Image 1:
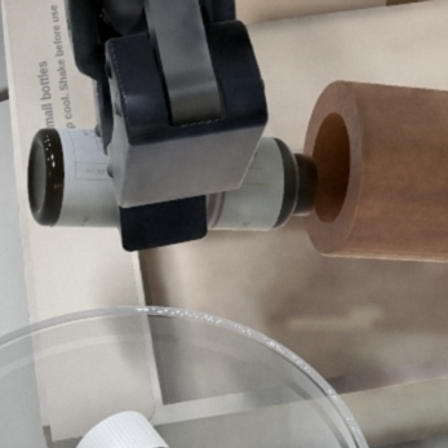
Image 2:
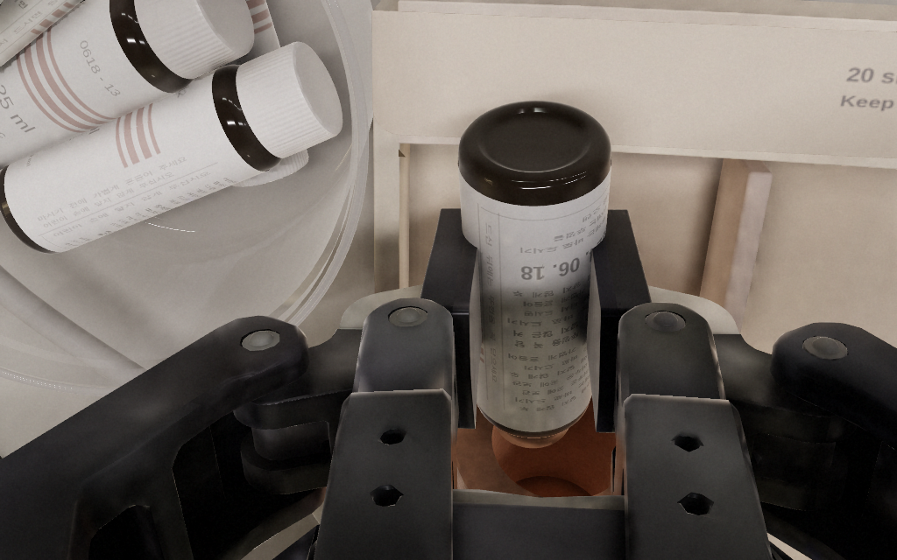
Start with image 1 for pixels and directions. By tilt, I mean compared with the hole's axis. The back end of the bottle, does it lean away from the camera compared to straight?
No

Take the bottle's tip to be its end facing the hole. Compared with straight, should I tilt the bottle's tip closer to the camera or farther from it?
Closer to the camera.

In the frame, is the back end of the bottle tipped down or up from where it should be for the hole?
down

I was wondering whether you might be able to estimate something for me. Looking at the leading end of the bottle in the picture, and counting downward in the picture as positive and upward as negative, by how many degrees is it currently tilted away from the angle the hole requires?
-2°

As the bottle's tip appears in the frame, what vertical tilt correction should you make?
Tip tilted down

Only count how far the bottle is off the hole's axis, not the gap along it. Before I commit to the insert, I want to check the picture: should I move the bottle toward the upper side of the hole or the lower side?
Move it toward the upper side in the picture.

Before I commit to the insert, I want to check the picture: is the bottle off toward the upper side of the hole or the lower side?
It's off toward the lower side in the picture.

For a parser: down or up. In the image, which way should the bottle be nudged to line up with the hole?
up

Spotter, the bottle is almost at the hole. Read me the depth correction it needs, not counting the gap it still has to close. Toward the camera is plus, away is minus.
-4.5 mm

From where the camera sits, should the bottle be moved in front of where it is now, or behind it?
behind
